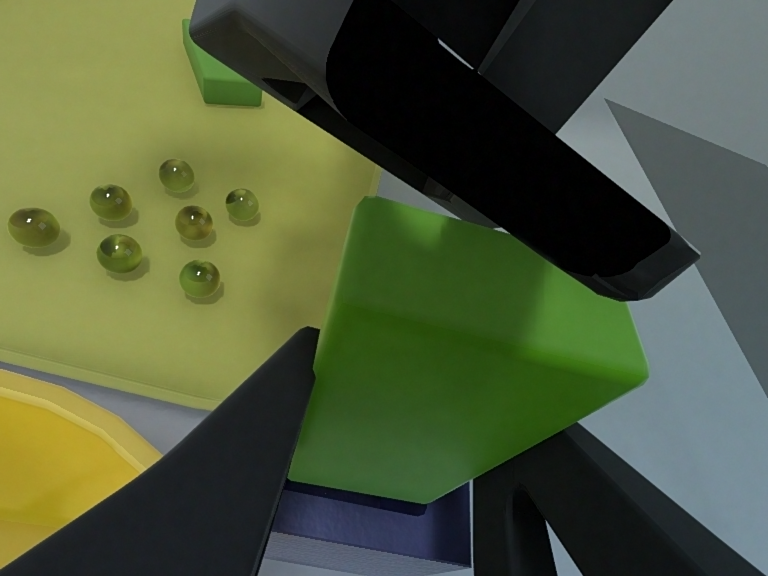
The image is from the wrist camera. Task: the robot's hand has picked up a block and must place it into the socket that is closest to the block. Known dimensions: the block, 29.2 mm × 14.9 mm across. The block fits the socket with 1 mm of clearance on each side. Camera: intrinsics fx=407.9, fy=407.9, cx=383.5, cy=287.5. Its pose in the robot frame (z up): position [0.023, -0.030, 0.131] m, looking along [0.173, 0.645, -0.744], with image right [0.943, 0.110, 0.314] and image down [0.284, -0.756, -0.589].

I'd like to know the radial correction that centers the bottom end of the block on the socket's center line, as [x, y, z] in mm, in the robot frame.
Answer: [0.2, 0.0, 0.0]
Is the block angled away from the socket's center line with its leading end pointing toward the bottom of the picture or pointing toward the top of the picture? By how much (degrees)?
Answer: 0°
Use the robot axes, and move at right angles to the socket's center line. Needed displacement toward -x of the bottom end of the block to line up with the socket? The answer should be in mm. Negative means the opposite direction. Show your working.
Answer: Move to the right ≈ 0.2 mm, along [0.99, 0.12, 0.00]
Move toward the bottom of the picture ≈ 0.0 mm, along [0.12, -0.99, 0.00]
x: 0.2 × 0.99 + 0.0 × 0.12 = 0.2 mm
Final answer: -0.2
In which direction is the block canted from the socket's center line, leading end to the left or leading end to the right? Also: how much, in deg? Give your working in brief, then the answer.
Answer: Leading end at [362, 454]
50 mm back along its center line: [465, 323]
If it were straight, that would be at [488, 323]
The difference has a component of 23.2 px to the left
At about 8.38 px/mm, that's 23.2 / 8.38 = 2.8 mm
Its back end leans asin(2.8 / 50) = 3° that way, so its leading end points to the right
Final answer: 3° right
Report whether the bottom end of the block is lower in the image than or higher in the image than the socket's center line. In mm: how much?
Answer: 0.0 mm
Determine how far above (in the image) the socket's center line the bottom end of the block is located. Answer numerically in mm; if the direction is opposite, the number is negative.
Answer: 0.0
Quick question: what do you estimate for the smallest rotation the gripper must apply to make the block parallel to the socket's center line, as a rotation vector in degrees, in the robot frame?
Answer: [-1, 3, 0]
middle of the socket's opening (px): [358, 459]
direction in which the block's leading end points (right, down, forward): [-0.26, 0.59, 0.76]
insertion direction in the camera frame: [-0.31, 0.59, 0.74]
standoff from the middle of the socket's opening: 3.4 mm
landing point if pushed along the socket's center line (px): [358, 459]
